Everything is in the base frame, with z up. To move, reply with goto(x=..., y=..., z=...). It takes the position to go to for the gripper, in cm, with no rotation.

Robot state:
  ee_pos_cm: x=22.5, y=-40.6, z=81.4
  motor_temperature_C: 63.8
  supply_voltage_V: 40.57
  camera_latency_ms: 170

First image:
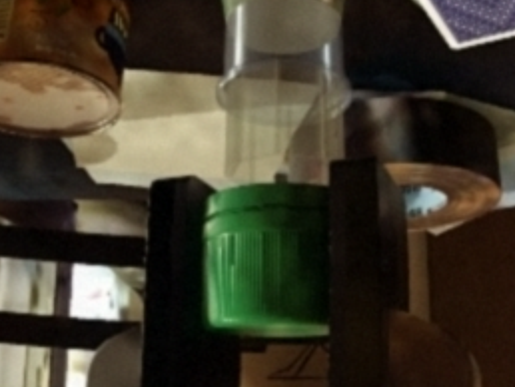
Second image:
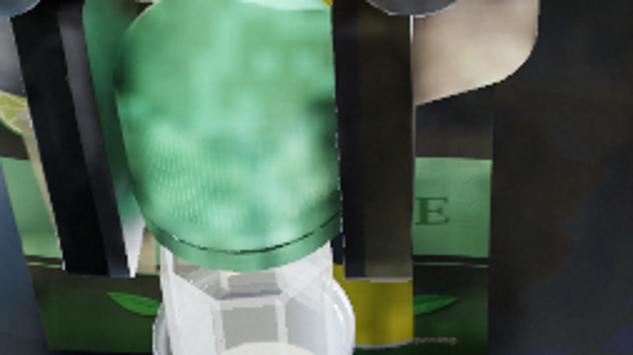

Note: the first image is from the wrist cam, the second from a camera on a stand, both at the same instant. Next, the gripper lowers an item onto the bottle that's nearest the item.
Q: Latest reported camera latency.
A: 170 ms
